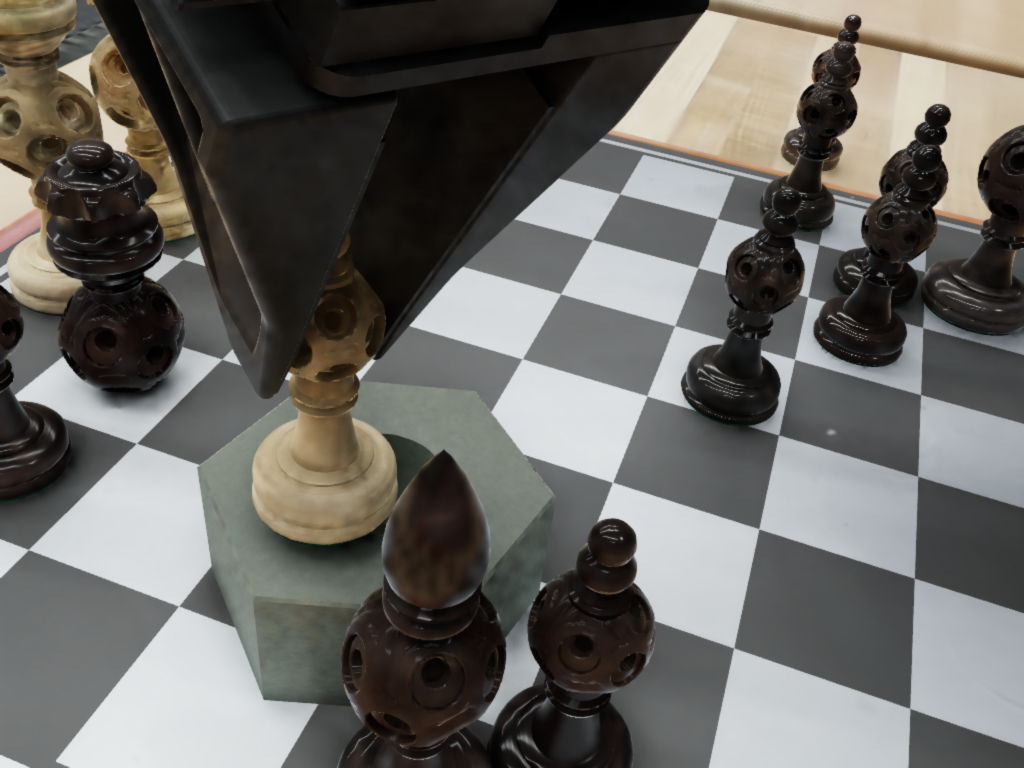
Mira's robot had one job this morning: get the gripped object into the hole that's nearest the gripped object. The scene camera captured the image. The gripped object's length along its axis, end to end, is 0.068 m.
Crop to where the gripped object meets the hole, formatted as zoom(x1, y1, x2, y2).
zoom(0, 230, 450, 680)
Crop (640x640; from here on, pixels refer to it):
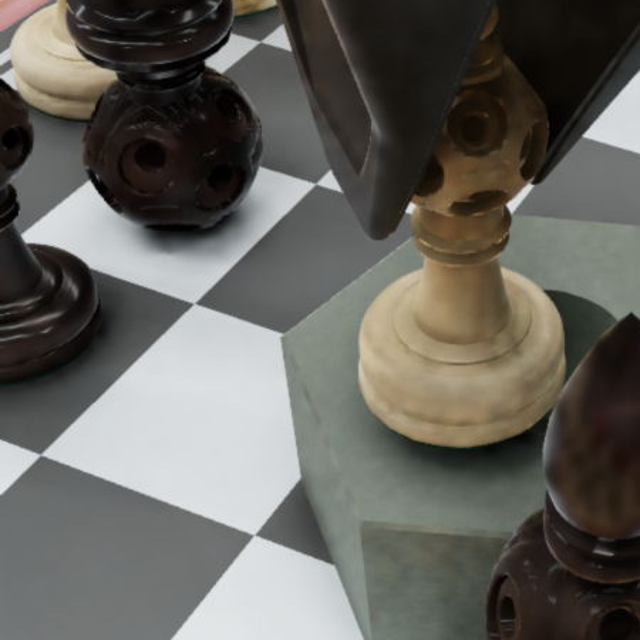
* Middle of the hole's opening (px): (538, 356)
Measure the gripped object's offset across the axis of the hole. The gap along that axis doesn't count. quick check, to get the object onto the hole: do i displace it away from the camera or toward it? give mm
away from the camera, 8.0 mm
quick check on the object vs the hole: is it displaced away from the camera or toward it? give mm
toward the camera, 8.0 mm
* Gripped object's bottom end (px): (464, 375)
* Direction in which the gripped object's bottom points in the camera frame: [-0.10, 0.77, 0.62]
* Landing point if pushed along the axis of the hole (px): (465, 397)
